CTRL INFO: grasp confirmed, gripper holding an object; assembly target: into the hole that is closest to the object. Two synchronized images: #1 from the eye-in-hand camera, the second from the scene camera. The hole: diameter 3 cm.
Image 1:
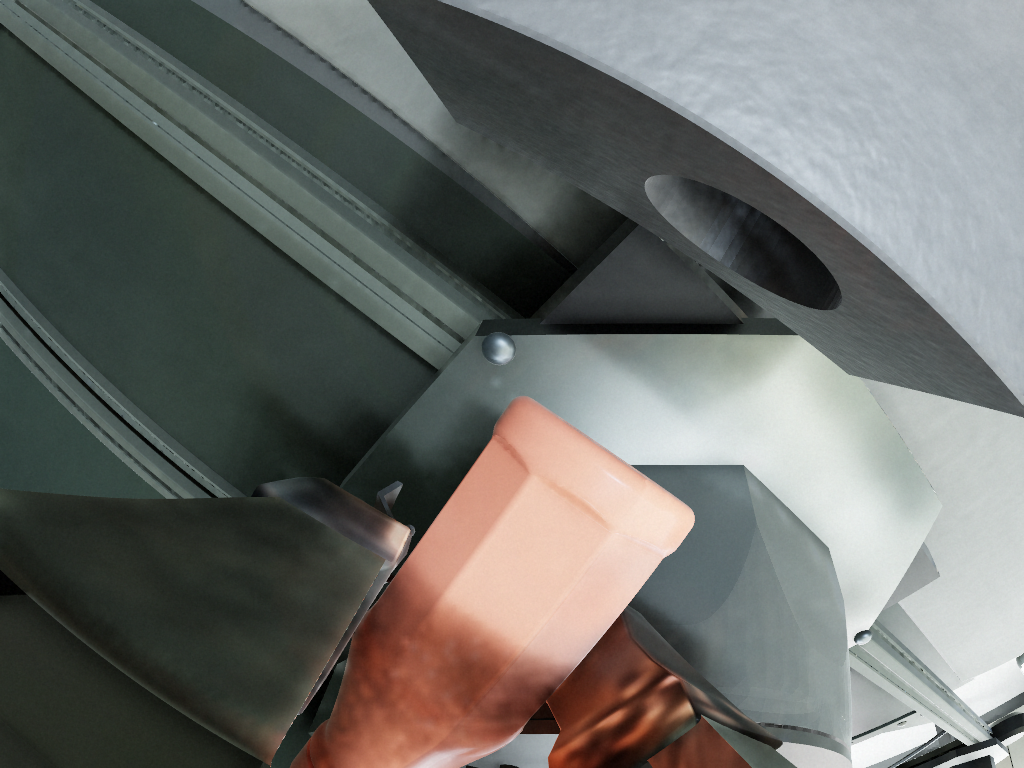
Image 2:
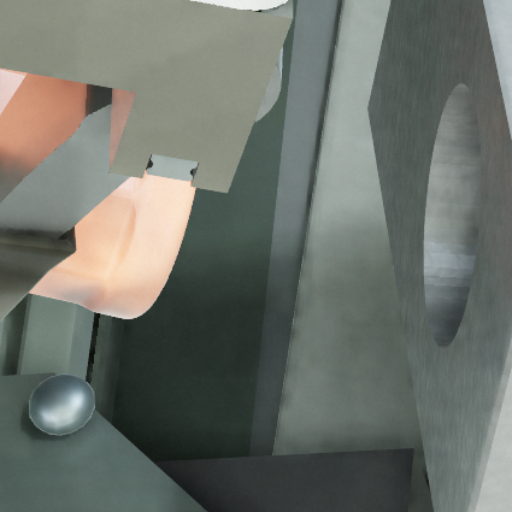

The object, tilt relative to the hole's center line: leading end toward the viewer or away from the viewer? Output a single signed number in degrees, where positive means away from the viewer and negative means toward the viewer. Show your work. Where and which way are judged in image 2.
If it were straight, the object would be seen about 82° from end-on
It's seen about 78° from end-on
Its tail end leans 82 - 78 = 4° toward the viewer, so its leading end points away from the viewer
So: 4

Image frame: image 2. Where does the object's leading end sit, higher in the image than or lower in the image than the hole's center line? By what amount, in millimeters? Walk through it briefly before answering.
Leading end at [168, 194], hole at [451, 216]
Gap along the axis ≈ 32.2 mm
Pushed straight in, it lands at [451, 215]
Its miss has a component of 0.7 px toward the top of the picture
Scale that way ≈ 8.86 px/mm
Offset = 0.7 / 8.86 = 0.1 mm
So: higher, 0.1 mm

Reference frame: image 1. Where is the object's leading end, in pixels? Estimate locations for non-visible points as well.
[610, 452]

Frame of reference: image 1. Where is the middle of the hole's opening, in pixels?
[741, 245]

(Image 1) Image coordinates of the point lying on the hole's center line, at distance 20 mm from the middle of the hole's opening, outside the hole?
[662, 374]

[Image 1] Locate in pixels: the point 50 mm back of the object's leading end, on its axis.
[410, 713]

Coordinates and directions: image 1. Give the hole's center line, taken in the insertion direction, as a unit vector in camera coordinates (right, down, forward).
[0.52, -0.83, -0.17]

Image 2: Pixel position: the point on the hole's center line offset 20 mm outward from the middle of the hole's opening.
[276, 203]

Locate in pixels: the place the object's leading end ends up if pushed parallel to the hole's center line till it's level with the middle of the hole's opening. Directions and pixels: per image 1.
[741, 245]
